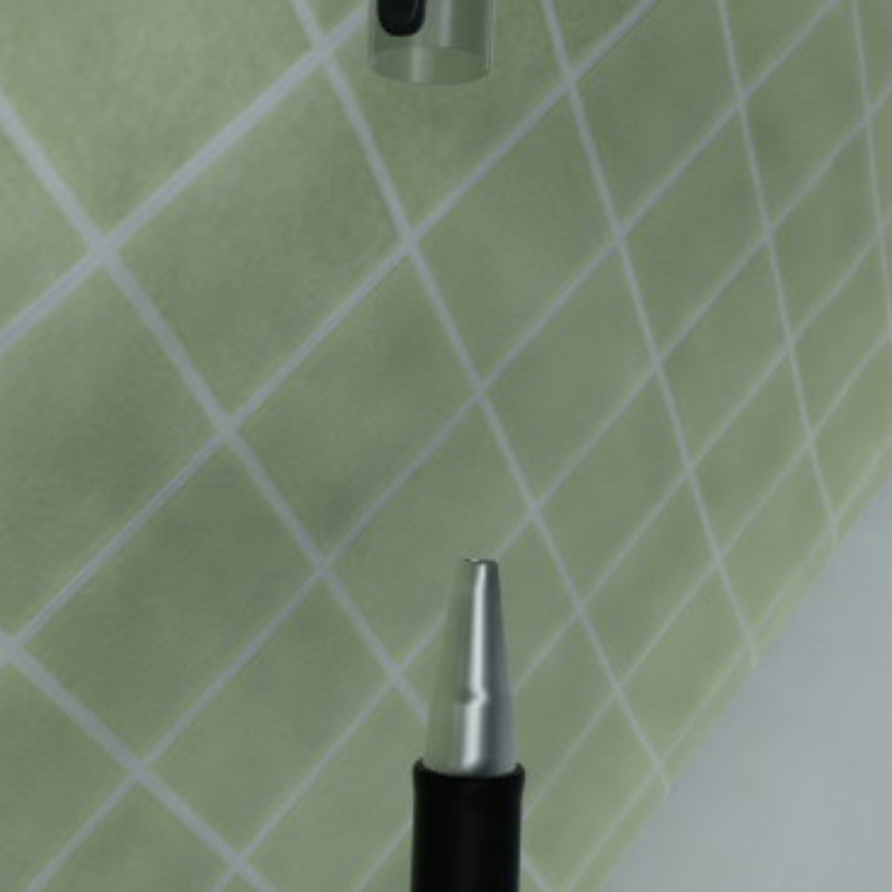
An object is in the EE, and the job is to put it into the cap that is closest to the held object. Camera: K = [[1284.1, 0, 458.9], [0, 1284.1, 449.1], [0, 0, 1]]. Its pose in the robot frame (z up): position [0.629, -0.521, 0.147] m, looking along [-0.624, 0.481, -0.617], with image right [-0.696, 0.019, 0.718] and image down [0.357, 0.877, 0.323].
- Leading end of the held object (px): (476, 559)
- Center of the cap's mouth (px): (428, 66)
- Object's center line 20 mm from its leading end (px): (466, 827)
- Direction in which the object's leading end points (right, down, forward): [0.04, -1.00, 0.02]
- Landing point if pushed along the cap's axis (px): (499, 61)
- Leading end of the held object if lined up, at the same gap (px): (406, 554)
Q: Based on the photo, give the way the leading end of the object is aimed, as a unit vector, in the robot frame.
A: [-0.40, -0.87, -0.31]
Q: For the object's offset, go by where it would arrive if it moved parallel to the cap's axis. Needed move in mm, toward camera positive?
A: -2.1 mm
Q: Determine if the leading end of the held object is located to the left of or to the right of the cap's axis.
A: Right
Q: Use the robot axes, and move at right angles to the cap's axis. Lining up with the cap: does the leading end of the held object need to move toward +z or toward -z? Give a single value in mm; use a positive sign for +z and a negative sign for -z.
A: -5.2
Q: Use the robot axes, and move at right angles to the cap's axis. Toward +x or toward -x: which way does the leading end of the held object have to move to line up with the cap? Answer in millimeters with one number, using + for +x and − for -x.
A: +2.4
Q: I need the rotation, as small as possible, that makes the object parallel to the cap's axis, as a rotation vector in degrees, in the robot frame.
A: [0, 0, 0]
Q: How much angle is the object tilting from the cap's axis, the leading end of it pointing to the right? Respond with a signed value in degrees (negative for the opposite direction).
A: 0
